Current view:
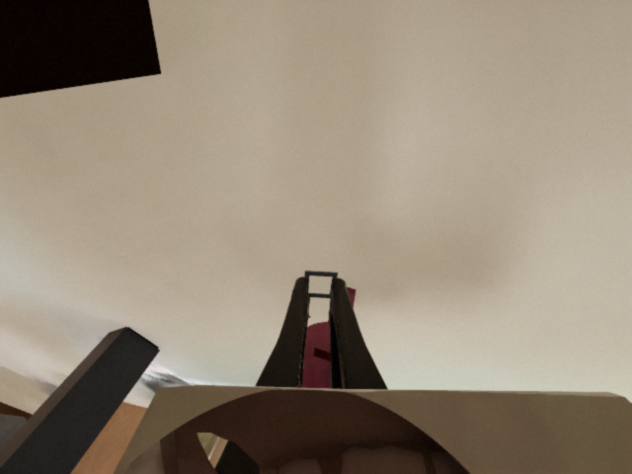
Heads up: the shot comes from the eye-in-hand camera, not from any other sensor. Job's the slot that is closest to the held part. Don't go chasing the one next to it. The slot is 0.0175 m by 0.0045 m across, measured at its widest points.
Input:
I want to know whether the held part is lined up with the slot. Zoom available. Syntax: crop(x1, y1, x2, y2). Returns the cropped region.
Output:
crop(240, 230, 390, 380)
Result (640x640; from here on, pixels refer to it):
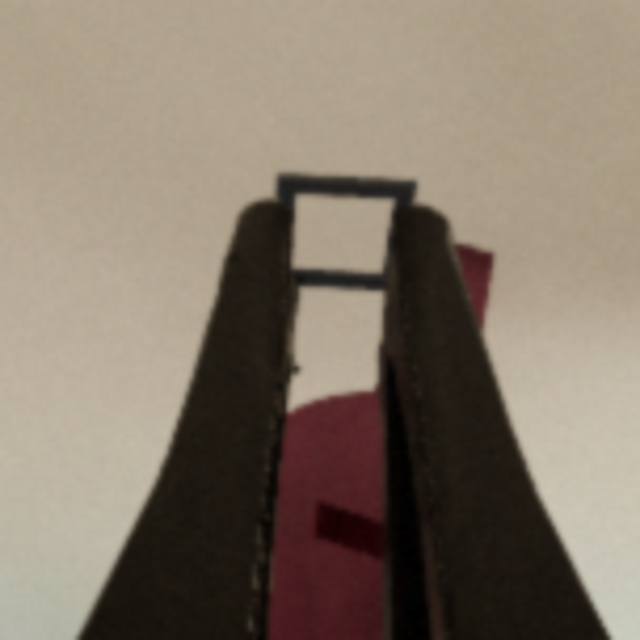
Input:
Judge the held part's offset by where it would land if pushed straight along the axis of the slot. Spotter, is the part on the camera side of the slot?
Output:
No
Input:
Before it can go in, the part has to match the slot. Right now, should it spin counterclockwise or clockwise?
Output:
clockwise
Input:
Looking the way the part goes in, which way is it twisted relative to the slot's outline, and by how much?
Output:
Counterclockwise, 16.7°
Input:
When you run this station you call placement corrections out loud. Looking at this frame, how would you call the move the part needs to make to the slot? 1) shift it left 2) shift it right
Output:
2
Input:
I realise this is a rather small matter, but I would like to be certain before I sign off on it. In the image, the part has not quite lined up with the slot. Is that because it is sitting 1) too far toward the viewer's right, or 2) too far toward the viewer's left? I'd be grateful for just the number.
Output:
2
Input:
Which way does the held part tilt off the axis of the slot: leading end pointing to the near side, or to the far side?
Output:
far side
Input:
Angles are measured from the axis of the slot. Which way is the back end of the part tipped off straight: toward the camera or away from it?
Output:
The back end is tipped toward the camera.
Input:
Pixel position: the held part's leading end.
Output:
x=336, y=284
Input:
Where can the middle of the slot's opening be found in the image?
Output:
x=380, y=540
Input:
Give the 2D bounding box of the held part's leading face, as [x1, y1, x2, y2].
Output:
[273, 277, 399, 291]
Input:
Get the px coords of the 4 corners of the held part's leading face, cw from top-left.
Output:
x=273, y=277, x=399, y=283, x=399, y=291, x=273, y=285
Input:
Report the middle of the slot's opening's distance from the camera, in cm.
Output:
15.7 cm
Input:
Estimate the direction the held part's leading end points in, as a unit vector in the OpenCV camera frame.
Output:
[-0.05, 0.70, 0.71]
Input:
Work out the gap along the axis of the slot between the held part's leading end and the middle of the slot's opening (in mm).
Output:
35.0
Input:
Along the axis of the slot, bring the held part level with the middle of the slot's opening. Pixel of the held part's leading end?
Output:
x=319, y=452
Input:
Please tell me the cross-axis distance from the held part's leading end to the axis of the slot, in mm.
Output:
13.7
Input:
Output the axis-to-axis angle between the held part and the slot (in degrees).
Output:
5.6
